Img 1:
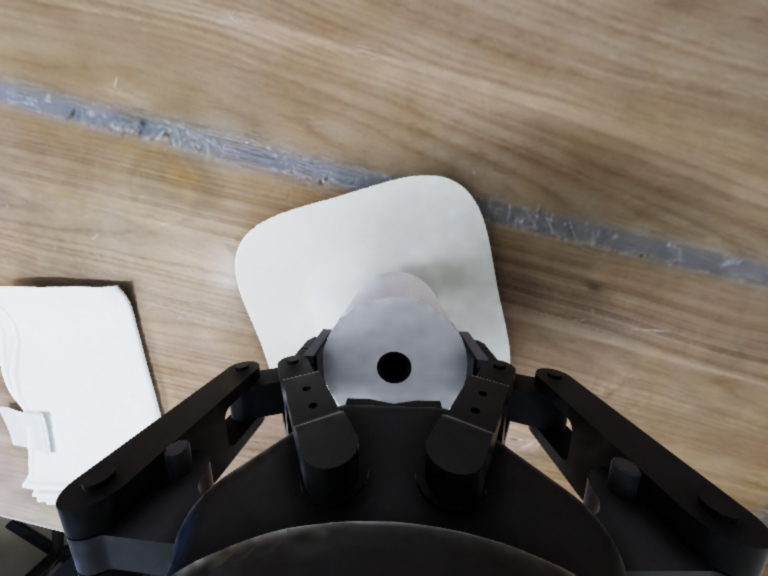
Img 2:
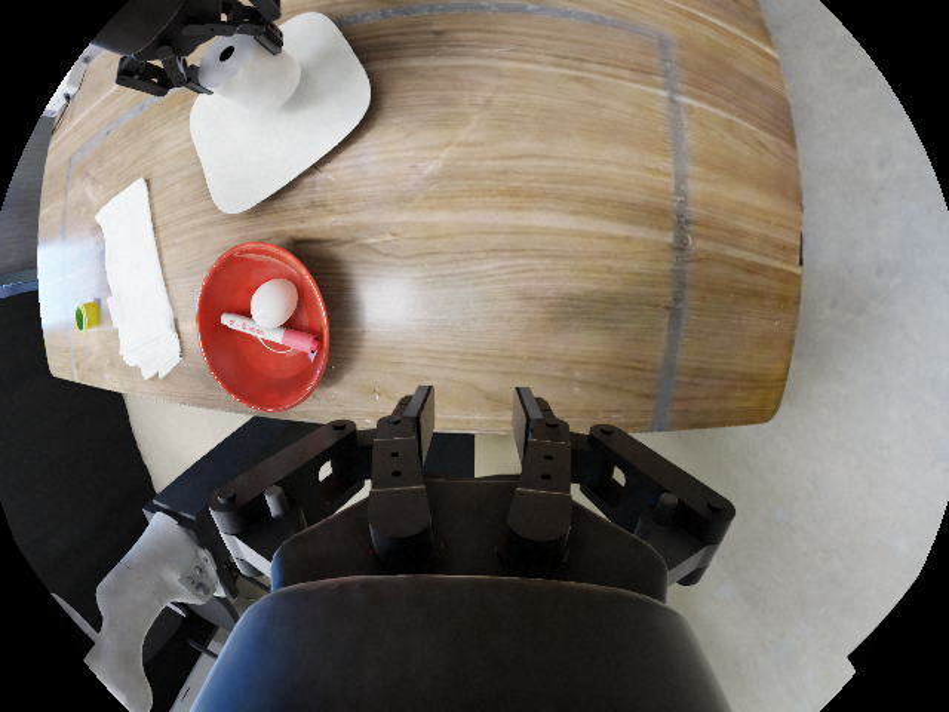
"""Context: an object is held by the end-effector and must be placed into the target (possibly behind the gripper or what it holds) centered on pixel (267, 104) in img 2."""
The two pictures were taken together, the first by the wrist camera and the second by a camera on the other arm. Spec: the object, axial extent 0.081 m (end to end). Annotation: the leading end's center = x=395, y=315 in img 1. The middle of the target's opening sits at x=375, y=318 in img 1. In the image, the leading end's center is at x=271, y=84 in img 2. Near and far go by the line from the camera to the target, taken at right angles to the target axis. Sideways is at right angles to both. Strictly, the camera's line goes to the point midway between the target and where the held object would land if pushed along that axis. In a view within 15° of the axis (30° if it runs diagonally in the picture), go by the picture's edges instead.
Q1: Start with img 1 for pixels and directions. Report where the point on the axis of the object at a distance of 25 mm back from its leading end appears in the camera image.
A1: x=394, y=326

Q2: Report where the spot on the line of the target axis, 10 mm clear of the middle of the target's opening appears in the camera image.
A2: x=374, y=322

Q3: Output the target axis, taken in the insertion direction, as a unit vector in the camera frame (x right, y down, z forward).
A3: [0.04, -0.18, 0.98]

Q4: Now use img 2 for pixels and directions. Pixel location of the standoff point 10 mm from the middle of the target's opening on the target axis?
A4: x=262, y=101

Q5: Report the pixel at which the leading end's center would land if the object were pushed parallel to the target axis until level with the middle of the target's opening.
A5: x=280, y=91

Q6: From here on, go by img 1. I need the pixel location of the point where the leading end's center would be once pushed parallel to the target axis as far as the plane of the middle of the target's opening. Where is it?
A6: x=394, y=309

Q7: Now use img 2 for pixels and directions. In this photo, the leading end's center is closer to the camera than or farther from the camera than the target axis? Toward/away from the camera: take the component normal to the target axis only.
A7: closer

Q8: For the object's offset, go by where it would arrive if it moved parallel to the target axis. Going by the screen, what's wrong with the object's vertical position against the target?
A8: It's high

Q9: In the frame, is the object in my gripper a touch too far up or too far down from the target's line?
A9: up

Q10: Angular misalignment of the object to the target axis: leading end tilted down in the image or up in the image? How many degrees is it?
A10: 1.3° up

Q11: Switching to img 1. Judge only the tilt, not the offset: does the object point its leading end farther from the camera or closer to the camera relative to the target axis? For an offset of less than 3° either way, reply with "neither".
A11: neither

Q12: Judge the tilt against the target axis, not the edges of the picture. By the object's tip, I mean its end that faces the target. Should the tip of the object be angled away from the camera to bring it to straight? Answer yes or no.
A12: yes
